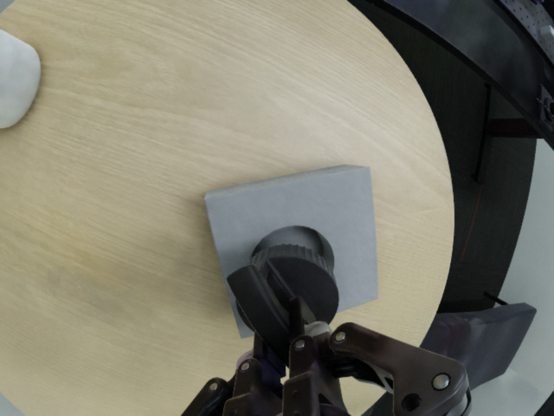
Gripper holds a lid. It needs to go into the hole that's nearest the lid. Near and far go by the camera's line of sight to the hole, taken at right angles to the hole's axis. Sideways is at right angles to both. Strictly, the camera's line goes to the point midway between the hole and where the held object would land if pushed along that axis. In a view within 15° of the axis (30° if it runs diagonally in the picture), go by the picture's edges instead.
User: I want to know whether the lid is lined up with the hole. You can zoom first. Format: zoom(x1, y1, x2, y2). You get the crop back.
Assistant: zoom(160, 180, 380, 400)
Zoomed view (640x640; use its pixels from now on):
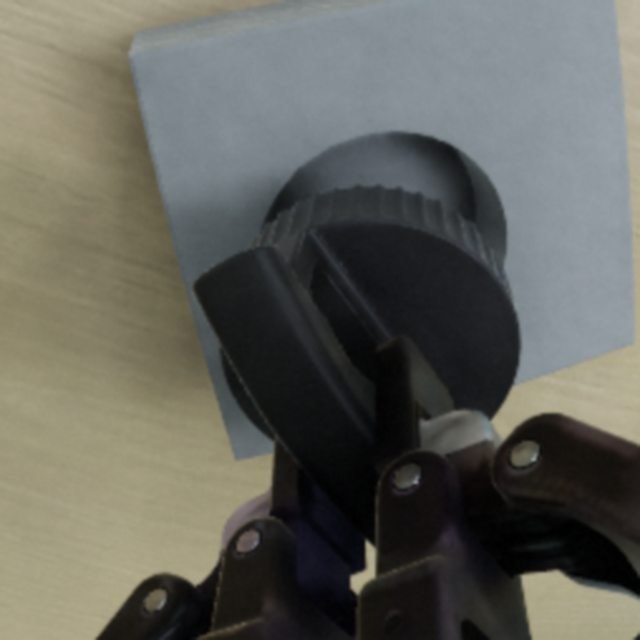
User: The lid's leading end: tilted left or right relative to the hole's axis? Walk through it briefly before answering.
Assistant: Leading end at (370, 314)
50 mm back along its center line: (369, 438)
If it were straight, that would be at (432, 428)
The difference has a component of 59.0 px left
At about 5.23 px/mm, that's 59.0 / 5.23 = 11.3 mm
Its tail end leans asin(11.3 / 50) = 13° that way, so its leading end points right
=> Right
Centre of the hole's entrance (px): (385, 257)
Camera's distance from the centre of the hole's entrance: 22.1 cm
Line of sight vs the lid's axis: 29 degrees
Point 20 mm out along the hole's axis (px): (406, 287)
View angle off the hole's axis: 28 degrees
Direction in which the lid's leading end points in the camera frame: [0.04, -0.21, 0.98]
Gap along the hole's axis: 23.6 mm
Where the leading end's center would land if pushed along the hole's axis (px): (349, 275)
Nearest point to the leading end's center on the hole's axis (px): (410, 293)
